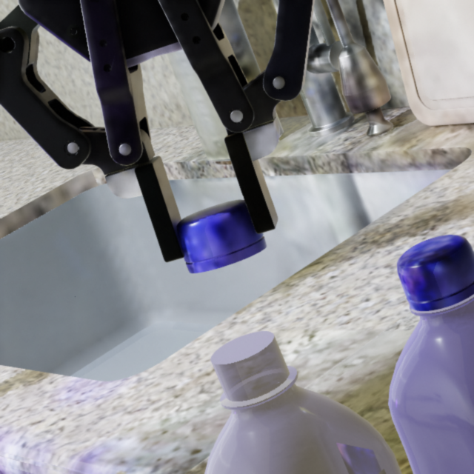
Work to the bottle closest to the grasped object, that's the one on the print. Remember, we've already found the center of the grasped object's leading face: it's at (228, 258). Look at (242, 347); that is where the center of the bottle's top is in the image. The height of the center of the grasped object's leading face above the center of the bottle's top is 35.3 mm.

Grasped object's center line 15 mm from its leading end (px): (215, 221)
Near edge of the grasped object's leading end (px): (231, 264)
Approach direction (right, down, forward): [0.36, 0.89, 0.27]
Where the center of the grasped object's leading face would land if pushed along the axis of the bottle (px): (261, 341)
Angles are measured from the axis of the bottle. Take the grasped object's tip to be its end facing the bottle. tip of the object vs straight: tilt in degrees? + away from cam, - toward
-8°
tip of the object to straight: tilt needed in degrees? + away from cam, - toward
+8°
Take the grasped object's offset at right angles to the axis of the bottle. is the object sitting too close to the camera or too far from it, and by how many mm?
too close to the camera, 2 mm
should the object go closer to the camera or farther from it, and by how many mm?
farther from the camera, 2 mm
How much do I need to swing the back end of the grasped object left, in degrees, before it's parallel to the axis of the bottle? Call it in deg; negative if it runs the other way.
4
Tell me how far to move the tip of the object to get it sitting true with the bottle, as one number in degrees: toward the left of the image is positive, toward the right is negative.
-4°
